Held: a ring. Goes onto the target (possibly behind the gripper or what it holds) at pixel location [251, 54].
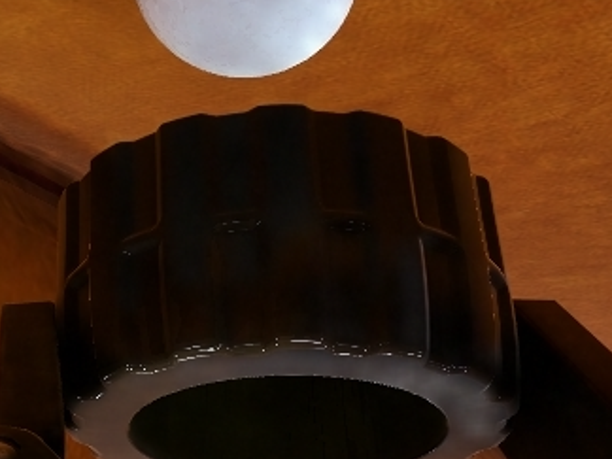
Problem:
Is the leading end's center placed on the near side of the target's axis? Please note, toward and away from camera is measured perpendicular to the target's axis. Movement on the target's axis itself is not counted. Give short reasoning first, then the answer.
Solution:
Leading end at [268, 218], target at [251, 54]
Gap along the axis ≈ 27.7 mm
Pushed straight on, it lands at [254, 63]
Its miss has a component of 9.6 px to the far side
Scale that way ≈ 3.68 px/mm
Offset = 9.6 / 3.68 = 2.6 mm
Final answer: no

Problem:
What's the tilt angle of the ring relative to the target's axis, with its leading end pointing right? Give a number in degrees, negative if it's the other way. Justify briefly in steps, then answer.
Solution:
Leading end at [268, 218]
30 mm back along its center line: [283, 421]
If it were straight, that would be at [285, 422]
The difference has a component of 1.9 px left
At about 7.8 px/mm, that's 1.9 / 7.8 = 0.2 mm
Its back end leans asin(0.2 / 30) = 0° that way
Final answer: 0

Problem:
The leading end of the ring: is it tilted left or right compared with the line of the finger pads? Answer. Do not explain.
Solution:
right

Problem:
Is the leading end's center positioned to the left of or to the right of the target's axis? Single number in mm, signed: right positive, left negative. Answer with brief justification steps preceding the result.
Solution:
Leading end at [268, 218], target at [251, 54]
Gap along the axis ≈ 27.7 mm
Pushed straight on, it lands at [254, 63]
Its miss has a component of 2.6 px right
Scale that way ≈ 6.41 px/mm
Offset = 2.6 / 6.41 = 0.4 mm
Final answer: +0.4
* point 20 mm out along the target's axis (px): [260, 164]
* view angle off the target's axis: 54 degrees
